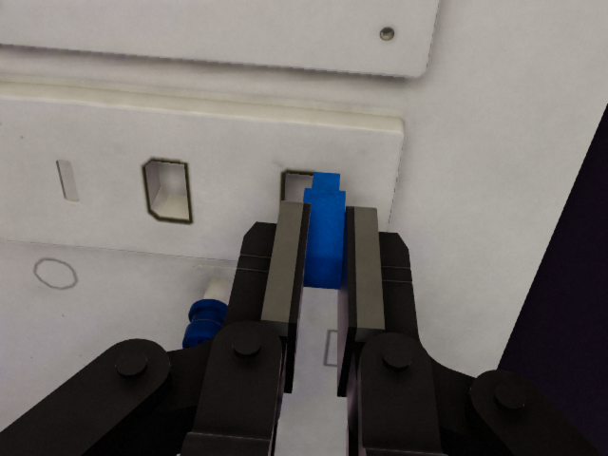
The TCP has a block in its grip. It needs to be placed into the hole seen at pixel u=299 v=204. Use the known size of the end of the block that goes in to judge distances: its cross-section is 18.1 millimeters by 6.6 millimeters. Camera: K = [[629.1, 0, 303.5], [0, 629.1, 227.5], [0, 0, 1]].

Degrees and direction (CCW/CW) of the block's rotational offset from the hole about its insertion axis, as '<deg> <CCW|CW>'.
3 CCW

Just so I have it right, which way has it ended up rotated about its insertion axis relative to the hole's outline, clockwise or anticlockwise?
Anticlockwise

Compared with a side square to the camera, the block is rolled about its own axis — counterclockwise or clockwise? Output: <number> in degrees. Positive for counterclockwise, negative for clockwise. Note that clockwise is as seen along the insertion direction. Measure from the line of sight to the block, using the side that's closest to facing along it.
+2

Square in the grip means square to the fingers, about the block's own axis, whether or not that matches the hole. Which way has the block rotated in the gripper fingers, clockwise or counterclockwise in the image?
Counterclockwise

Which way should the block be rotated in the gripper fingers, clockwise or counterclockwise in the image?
Clockwise

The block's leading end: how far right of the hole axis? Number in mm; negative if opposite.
+7

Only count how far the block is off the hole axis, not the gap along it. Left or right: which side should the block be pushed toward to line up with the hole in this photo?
left

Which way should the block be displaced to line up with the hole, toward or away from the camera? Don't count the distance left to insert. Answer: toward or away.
away
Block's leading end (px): [325, 201]
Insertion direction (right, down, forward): [0.07, -0.65, 0.76]
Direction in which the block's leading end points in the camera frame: [0.07, -0.64, 0.76]
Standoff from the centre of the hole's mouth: 13 mm
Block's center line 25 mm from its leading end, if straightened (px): [320, 271]
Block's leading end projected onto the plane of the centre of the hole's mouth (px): [328, 171]
